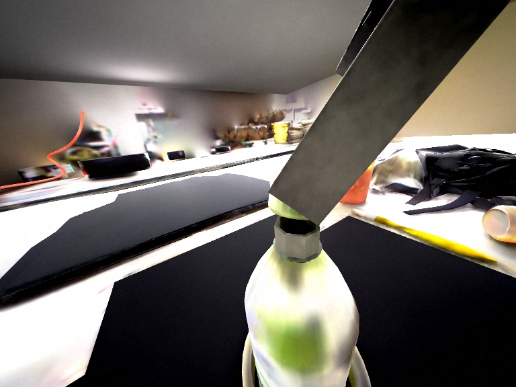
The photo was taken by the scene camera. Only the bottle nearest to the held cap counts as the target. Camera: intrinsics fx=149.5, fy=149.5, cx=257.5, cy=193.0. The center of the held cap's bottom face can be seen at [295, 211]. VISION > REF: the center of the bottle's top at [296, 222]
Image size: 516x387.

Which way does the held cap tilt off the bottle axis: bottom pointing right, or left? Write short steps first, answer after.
Bottom at [295, 211]
10 mm back along its center line: [297, 192]
If it were straight, that would be at [295, 193]
The difference has a component of 2.2 px right
At about 2.04 px/mm, that's 2.2 / 2.04 = 1.1 mm
Its rear end leans asin(1.1 / 10) = 6° that way, so its bottom points left
Answer: left
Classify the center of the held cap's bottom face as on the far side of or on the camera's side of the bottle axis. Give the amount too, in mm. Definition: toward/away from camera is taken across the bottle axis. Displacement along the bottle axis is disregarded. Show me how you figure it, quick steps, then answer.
Bottom at [295, 211], bottle at [296, 222]
Gap along the axis ≈ 5.2 mm
Pushed straight on, it lands at [295, 219]
Its miss has a component of 2.9 px away from the camera
Scale that way ≈ 1.02 px/mm
Offset = 2.9 / 1.02 = 2.8 mm
Answer: 2.8 mm to the far side
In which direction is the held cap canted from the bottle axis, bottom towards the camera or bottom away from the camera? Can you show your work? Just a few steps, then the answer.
Bottom at [295, 211]
10 mm back along its center line: [297, 192]
If it were straight, that would be at [295, 193]
The difference has a component of 1.6 px away from the camera
At about 0.73 px/mm, that's 1.6 / 0.73 = 2.2 mm
Its rear end leans asin(2.2 / 10) = 13° that way, so its bottom points towards the camera
Answer: towards
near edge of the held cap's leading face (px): [295, 220]
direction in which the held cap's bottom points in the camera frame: [-0.07, 0.98, 0.17]
